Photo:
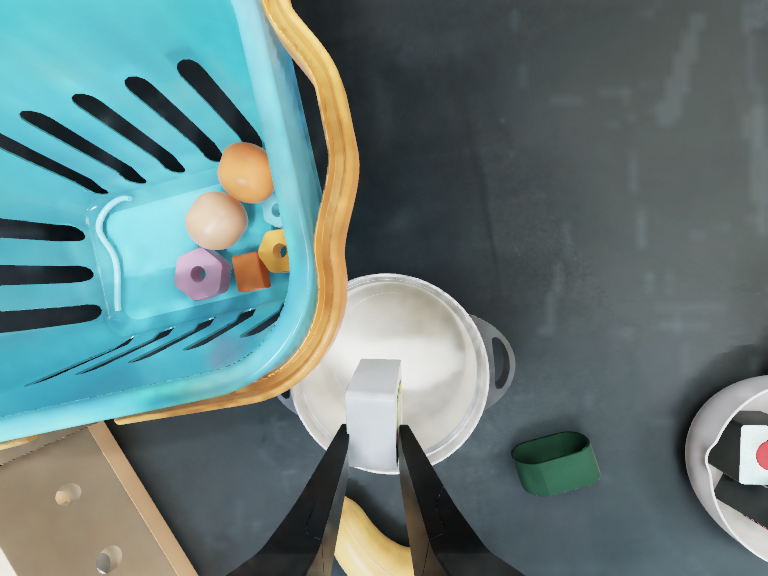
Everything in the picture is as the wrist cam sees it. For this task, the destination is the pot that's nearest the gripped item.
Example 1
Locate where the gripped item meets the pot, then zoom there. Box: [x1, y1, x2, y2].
[190, 180, 570, 560]
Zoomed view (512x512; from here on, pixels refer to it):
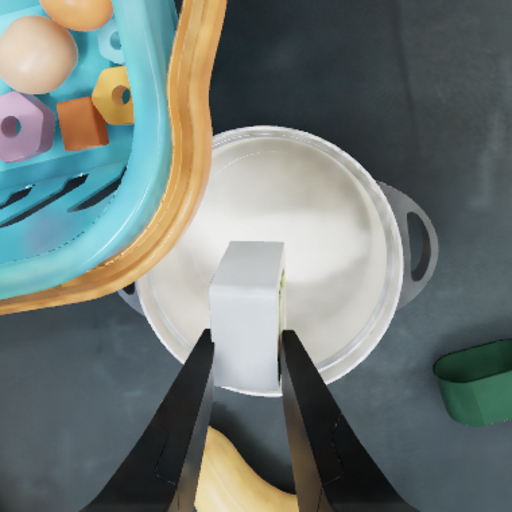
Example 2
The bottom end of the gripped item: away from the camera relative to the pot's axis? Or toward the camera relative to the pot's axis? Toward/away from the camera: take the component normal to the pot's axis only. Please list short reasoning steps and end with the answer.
Leading end at [259, 281], pot at [263, 261]
Gap along the axis ≈ 9.8 mm
Pushed straight in, it lands at [261, 273]
Its miss has a component of 12.3 px away from the camera
Scale that way ≈ 2.34 px/mm
Offset = 12.3 / 2.34 = 5.3 mm
Answer: away
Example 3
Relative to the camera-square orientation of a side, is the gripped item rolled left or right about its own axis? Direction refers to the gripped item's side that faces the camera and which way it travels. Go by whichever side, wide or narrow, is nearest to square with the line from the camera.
left
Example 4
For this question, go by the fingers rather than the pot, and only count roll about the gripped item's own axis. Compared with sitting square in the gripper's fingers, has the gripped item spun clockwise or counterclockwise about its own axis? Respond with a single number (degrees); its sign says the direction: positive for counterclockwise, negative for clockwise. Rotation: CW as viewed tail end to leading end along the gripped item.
+4
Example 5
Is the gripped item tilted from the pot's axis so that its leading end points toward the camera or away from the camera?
toward
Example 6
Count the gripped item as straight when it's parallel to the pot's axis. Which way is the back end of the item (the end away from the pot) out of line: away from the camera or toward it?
Away from the camera
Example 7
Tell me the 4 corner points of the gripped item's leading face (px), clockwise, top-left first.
[231, 238], [284, 240], [286, 323], [235, 321]
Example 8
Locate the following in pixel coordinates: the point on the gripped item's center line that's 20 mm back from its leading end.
[251, 311]
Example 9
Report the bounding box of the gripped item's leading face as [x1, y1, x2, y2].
[231, 238, 286, 323]
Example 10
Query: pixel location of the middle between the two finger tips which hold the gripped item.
[243, 339]
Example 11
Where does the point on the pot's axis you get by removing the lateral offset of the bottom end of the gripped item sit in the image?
[261, 269]
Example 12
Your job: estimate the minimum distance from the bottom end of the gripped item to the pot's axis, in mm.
5.3
